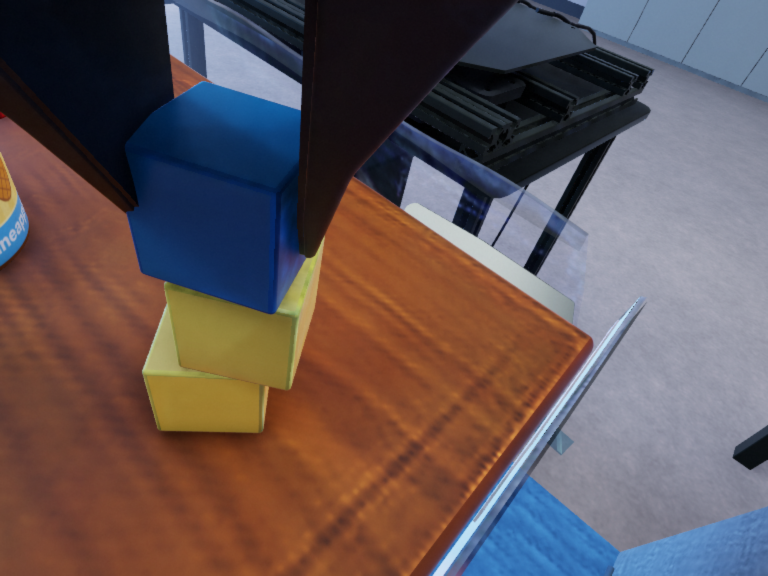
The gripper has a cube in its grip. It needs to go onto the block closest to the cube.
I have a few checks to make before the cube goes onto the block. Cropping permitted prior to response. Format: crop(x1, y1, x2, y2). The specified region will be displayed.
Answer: crop(50, 0, 440, 390)
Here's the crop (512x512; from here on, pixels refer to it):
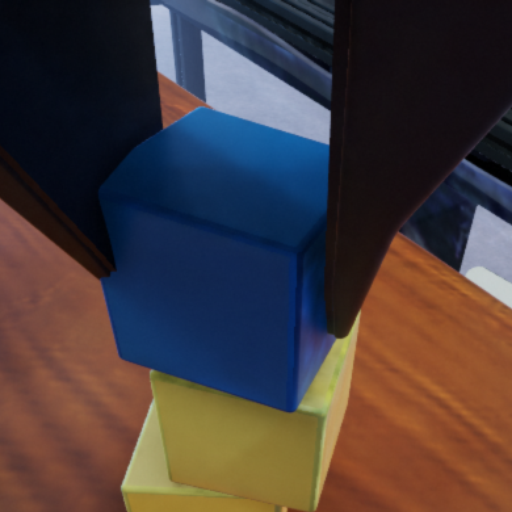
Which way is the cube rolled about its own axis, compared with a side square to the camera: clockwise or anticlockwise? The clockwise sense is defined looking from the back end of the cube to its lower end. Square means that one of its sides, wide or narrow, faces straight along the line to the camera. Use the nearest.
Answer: Clockwise
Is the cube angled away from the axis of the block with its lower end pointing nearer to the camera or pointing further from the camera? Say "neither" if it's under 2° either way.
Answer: neither
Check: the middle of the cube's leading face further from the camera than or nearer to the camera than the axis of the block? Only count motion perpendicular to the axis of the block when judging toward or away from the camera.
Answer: Nearer
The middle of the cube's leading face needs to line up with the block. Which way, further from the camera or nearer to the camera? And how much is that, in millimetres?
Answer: Further, 2.6 mm
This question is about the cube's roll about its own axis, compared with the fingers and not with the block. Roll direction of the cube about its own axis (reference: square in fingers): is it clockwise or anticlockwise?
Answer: Clockwise
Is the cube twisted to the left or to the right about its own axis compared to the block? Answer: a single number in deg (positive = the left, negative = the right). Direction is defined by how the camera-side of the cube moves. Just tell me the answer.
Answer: 8
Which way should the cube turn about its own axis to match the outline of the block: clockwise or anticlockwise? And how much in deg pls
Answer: Anticlockwise, 8°
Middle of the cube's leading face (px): [249, 330]
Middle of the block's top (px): [265, 334]
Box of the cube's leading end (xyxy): [115, 260, 358, 417]
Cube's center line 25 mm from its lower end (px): [244, 196]
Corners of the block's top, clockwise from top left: [215, 268], [363, 300], [326, 414], [143, 376]
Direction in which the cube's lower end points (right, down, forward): [-0.19, 0.70, 0.69]
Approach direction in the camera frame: [-0.19, 0.71, 0.68]
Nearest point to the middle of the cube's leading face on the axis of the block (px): [265, 320]
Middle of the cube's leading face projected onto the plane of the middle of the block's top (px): [249, 344]
